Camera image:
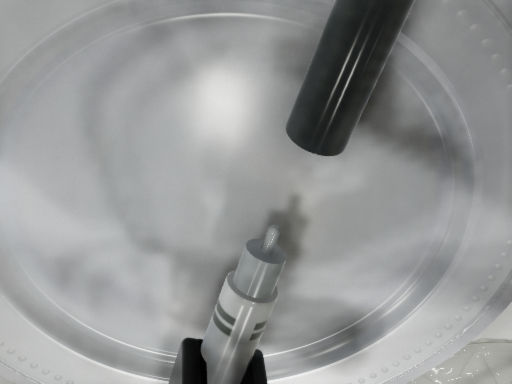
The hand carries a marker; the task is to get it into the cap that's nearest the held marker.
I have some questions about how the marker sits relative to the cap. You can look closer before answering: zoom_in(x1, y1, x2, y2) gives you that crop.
zoom_in(130, 70, 430, 370)
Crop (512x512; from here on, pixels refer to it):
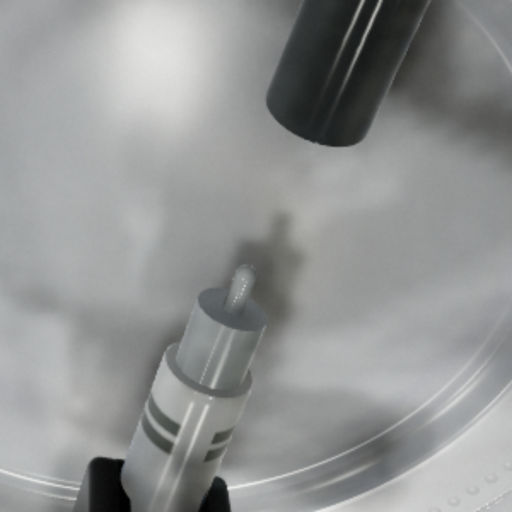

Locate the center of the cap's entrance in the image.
(316, 112)

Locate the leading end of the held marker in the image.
(249, 266)

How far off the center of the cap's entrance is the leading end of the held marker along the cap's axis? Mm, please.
25.6 mm

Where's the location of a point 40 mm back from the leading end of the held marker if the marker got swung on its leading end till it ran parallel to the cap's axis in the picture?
(181, 423)

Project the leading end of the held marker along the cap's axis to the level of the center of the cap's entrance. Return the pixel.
(306, 132)

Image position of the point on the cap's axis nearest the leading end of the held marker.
(260, 244)

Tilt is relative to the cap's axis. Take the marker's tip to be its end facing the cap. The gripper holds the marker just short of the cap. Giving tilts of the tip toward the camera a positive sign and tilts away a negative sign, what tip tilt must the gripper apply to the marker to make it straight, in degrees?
+14.7°

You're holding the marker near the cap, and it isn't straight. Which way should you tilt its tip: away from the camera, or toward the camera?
toward

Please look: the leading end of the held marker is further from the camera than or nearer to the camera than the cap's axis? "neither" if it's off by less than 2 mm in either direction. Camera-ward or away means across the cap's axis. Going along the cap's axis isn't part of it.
Nearer
